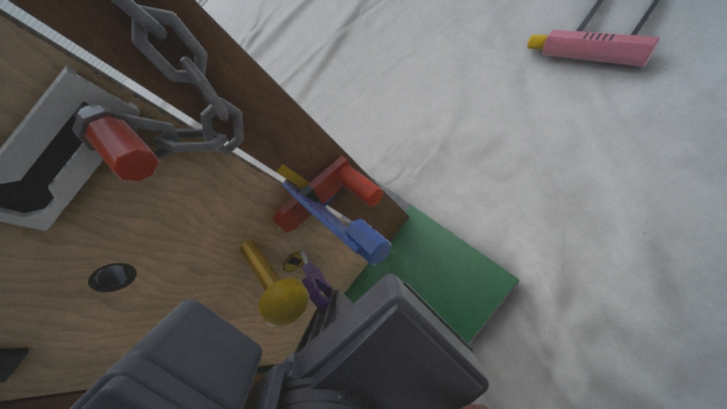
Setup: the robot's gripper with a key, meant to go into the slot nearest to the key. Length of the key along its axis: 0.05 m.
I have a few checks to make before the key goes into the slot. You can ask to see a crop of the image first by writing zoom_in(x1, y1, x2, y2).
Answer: zoom_in(260, 200, 360, 300)
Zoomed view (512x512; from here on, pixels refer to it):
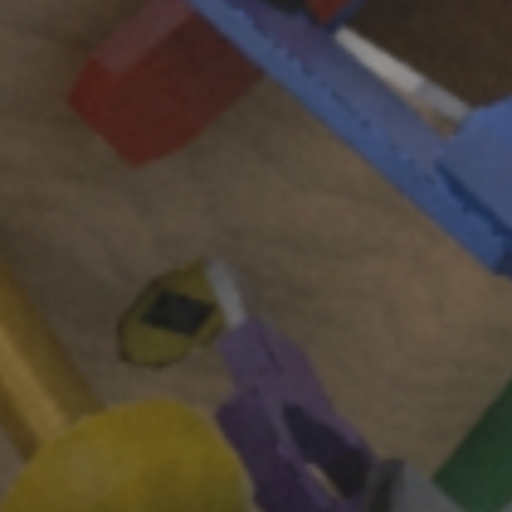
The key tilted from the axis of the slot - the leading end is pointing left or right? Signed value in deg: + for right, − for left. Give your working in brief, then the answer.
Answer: Leading end at [224, 266]
30 mm back along its center line: [301, 431]
If it were straight, that would be at [345, 407]
The difference has a component of 49.4 px left
At about 8.09 px/mm, that's 49.4 / 8.09 = 6.1 mm
Its rear end leans asin(6.1 / 30) = 12° that way, so its leading end points right
Answer: 12
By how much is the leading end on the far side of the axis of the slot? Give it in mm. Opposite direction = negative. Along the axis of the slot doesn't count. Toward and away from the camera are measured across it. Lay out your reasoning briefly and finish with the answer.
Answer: Leading end at [224, 266], slot at [178, 314]
Gap along the axis ≈ 3.0 mm
Pushed straight in, it lands at [213, 253]
Its miss has a component of 25.3 px to the near side
Scale that way ≈ 4.19 px/mm
Offset = 25.3 / 4.19 = 6.0 mm
Answer: -6.0
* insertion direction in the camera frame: [-0.64, -0.51, 0.57]
